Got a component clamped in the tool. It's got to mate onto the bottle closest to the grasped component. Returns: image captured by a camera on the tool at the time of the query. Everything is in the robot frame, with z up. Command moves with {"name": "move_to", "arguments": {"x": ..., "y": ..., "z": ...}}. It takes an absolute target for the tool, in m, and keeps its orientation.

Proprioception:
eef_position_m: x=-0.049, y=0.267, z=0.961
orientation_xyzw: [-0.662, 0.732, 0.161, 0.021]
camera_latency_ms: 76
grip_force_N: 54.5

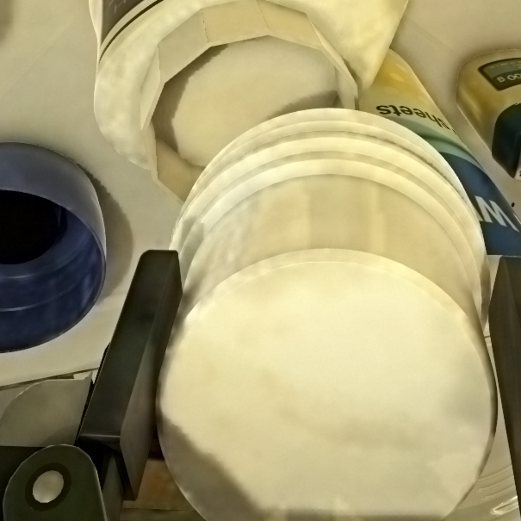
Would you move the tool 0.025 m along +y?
{"name": "move_to", "arguments": {"x": -0.049, "y": 0.292, "z": 0.961}}
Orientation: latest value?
[-0.662, 0.732, 0.161, 0.021]
